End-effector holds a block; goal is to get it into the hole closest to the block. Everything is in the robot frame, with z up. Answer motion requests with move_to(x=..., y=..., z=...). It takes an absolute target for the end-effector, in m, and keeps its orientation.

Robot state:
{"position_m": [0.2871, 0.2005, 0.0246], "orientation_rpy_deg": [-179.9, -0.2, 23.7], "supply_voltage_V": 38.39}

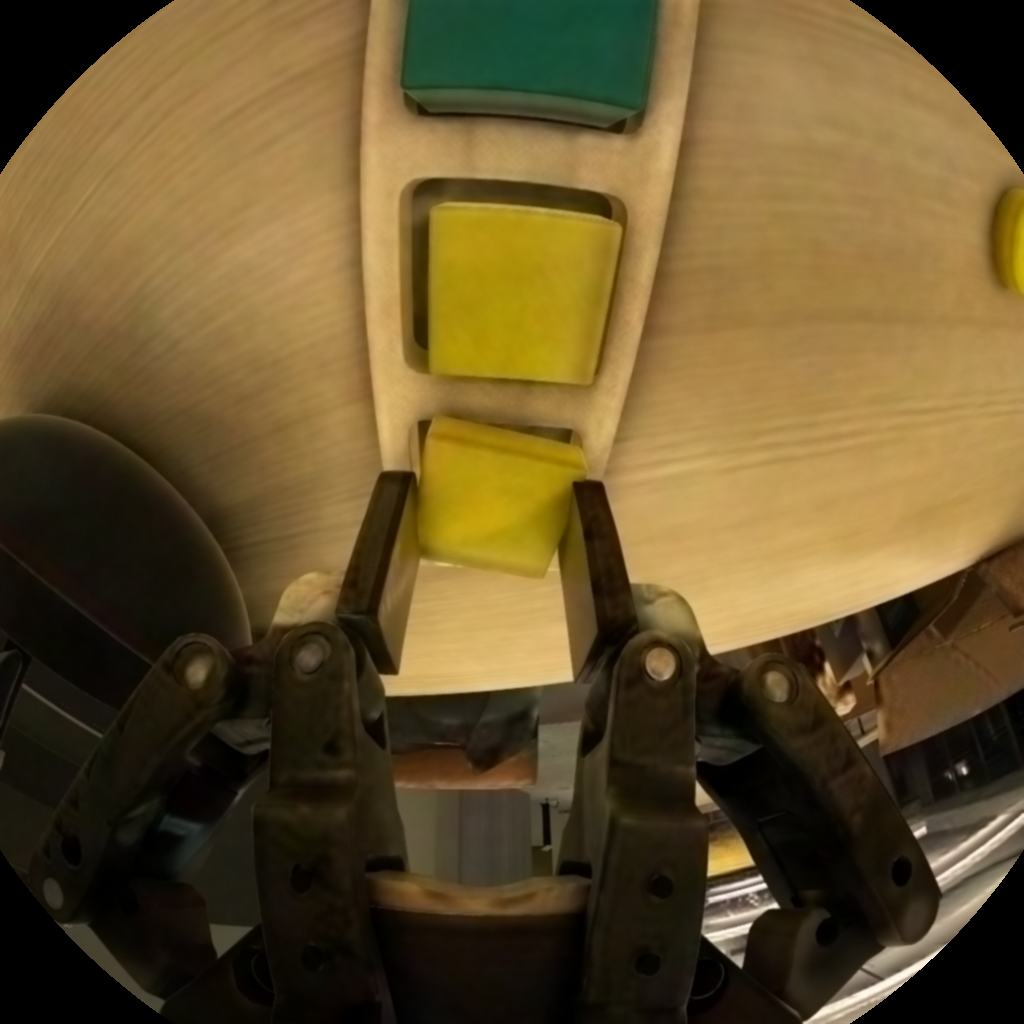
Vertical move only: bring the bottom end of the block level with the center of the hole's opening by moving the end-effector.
move_to(x=0.2871, y=0.2005, z=0.0196)

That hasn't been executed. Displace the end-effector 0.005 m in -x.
move_to(x=0.2821, y=0.2005, z=0.0246)
